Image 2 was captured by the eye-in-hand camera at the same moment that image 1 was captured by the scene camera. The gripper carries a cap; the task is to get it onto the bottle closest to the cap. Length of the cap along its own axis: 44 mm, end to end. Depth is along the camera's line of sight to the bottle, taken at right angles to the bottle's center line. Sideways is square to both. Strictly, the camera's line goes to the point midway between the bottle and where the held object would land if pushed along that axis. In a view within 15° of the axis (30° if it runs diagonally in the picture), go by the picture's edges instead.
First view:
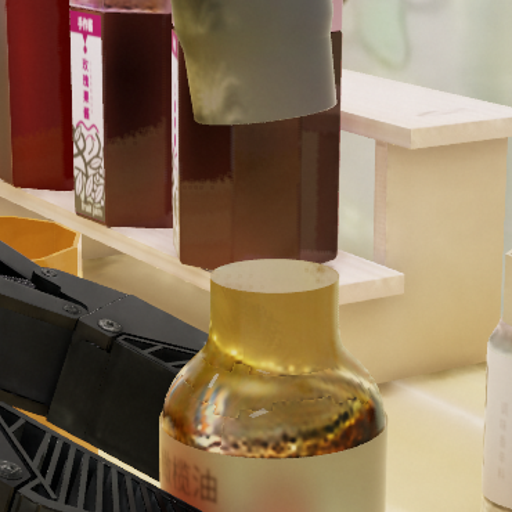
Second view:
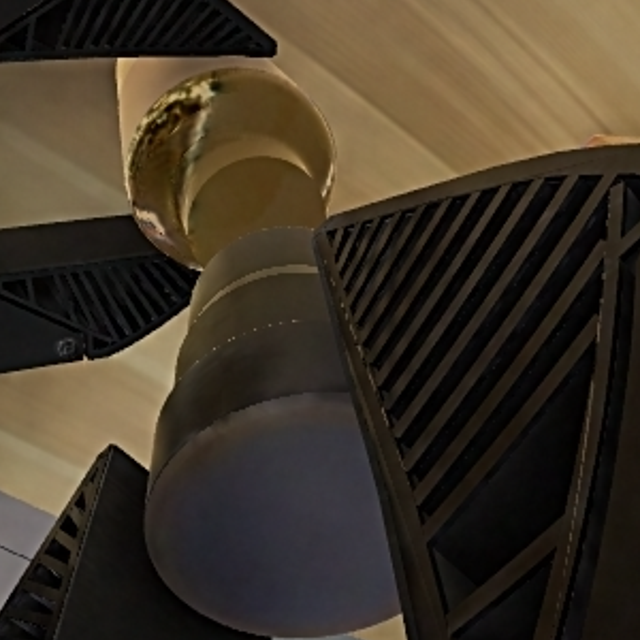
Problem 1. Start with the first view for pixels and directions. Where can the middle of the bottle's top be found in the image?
[275, 275]
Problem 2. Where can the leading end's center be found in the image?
[265, 112]
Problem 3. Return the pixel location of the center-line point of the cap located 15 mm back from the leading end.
[256, 32]
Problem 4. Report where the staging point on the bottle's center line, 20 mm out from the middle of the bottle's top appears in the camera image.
[275, 173]
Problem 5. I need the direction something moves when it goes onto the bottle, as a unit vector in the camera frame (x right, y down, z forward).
[0.00, 0.96, 0.29]
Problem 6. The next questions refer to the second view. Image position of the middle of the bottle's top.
[257, 224]
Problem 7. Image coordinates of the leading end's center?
[284, 312]
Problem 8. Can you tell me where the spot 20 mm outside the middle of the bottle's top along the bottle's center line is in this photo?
[280, 272]
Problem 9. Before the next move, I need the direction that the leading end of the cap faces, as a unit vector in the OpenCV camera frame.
[-0.01, -0.51, 0.86]
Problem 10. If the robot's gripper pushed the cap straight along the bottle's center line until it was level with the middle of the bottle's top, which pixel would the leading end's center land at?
[248, 229]
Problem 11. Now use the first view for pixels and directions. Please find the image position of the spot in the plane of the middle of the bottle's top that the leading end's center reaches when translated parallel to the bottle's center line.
[264, 275]
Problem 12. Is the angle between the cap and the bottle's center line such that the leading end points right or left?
right
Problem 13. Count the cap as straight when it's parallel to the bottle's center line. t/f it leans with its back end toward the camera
false
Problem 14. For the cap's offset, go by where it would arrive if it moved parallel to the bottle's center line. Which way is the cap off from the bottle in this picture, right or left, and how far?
Left, 2 mm
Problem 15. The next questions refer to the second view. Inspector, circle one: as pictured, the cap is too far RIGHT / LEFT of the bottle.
Left
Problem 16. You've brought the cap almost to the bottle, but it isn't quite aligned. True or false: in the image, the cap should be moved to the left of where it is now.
False
